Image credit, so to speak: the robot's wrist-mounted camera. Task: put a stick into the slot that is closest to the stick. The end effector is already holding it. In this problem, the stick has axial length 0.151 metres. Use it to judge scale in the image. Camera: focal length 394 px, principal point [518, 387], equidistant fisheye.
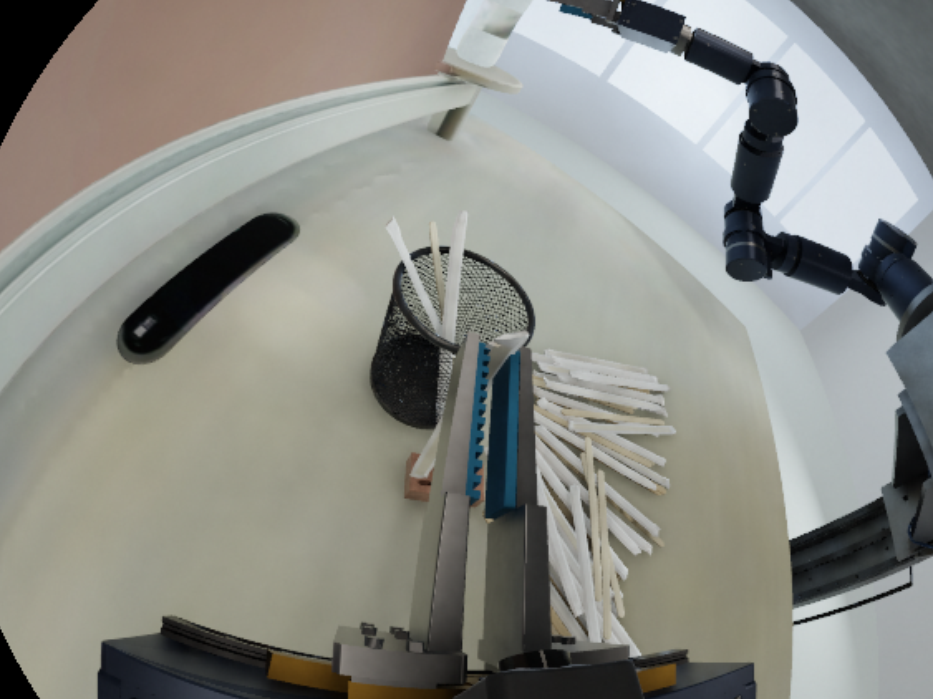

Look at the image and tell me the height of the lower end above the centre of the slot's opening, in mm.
9.6
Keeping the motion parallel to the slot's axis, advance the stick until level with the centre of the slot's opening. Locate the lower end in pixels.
[414, 481]
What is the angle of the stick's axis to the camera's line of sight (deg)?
18
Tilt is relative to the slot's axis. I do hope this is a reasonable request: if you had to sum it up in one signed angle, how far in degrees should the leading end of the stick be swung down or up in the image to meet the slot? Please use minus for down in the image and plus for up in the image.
-6°
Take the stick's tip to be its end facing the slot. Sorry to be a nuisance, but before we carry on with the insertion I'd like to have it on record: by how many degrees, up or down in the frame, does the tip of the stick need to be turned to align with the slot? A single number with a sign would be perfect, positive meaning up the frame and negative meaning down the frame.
-6°
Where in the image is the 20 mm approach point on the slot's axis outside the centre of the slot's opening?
[434, 471]
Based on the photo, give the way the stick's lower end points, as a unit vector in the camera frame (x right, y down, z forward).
[-0.39, 0.46, 0.80]
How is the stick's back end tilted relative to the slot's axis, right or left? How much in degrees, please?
4° left
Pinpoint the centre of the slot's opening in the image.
[425, 482]
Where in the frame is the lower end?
[418, 476]
